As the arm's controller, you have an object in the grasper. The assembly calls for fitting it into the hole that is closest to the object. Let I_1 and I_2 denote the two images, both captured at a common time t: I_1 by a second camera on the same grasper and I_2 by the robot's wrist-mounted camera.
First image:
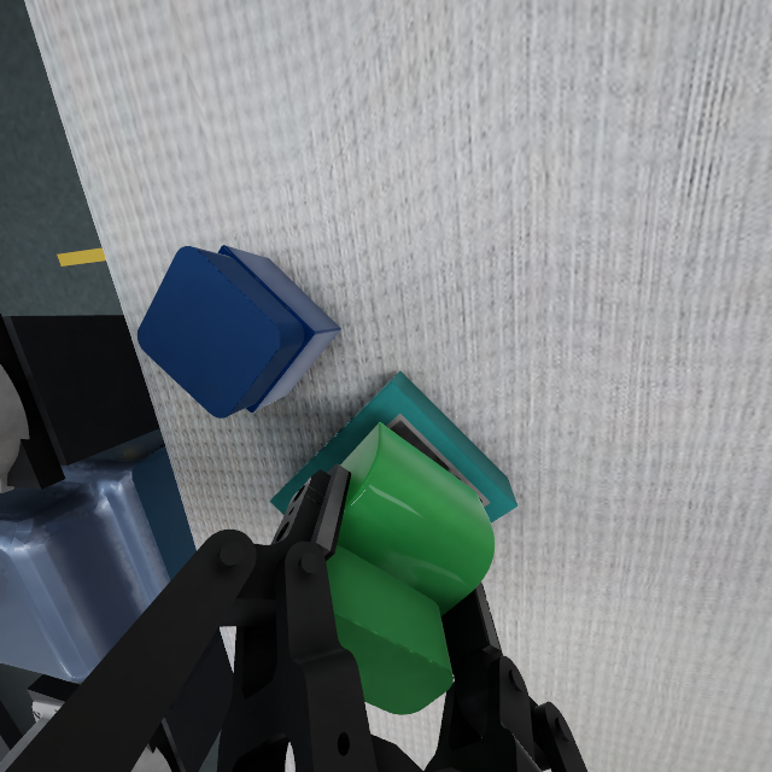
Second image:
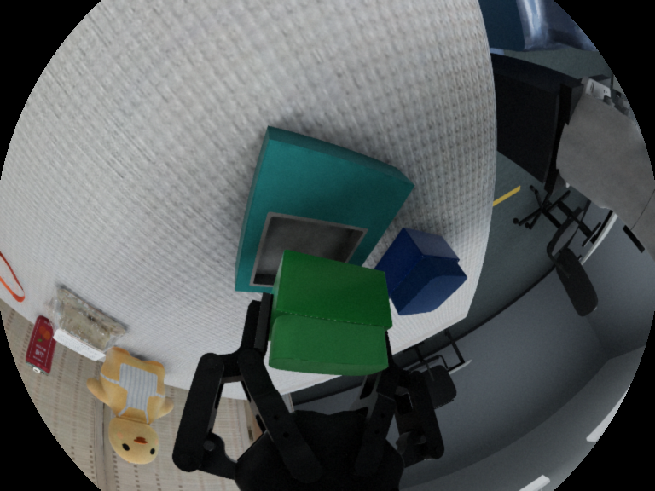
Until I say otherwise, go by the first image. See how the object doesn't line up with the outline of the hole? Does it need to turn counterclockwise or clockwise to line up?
clockwise

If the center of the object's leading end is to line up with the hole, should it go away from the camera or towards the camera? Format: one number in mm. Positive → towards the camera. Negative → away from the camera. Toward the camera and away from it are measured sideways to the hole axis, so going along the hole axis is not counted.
-8.8

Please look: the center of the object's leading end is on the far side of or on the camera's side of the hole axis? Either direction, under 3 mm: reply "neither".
camera's side

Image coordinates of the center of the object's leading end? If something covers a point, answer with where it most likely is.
x=388, y=502

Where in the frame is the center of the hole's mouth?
x=401, y=492

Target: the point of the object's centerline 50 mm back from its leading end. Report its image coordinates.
x=395, y=610

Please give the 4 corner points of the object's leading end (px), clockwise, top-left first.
x=379, y=420, x=477, y=493, x=395, y=569, x=298, y=511

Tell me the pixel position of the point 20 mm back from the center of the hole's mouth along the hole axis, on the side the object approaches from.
x=394, y=516

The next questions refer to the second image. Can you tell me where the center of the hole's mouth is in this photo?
x=305, y=259

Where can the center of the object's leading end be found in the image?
x=321, y=288

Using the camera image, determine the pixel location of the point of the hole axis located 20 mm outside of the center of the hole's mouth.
x=311, y=281

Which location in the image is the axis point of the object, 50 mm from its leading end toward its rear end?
x=320, y=361

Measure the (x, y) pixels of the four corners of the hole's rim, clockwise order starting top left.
x=271, y=215, x=364, y=231, x=328, y=288, x=252, y=283

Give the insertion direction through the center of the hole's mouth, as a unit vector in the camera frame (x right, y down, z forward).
[-0.25, -0.69, 0.69]

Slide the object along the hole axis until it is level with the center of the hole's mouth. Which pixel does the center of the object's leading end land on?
x=314, y=264

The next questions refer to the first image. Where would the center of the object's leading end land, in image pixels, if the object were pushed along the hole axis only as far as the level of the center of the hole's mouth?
x=395, y=477
